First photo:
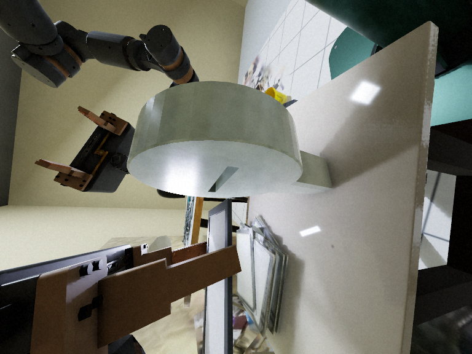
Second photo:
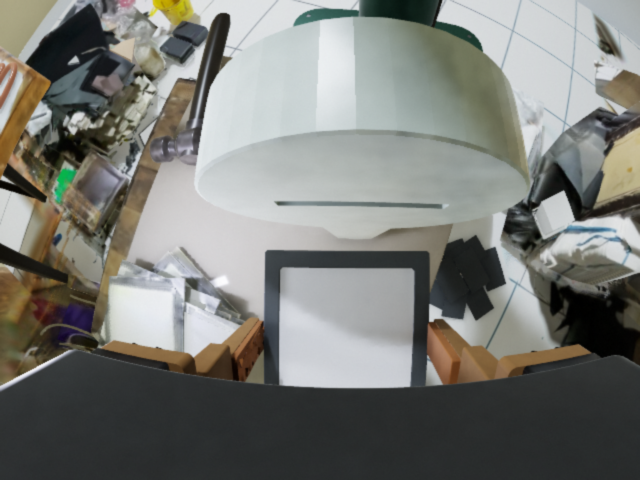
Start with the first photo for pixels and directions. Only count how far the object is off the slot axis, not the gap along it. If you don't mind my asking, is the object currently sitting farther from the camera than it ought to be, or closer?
farther

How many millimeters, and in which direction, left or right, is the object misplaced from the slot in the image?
1.5 mm, left

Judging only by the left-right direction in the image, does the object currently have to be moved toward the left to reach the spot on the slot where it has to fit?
No

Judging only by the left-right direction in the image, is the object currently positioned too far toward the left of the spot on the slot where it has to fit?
Yes
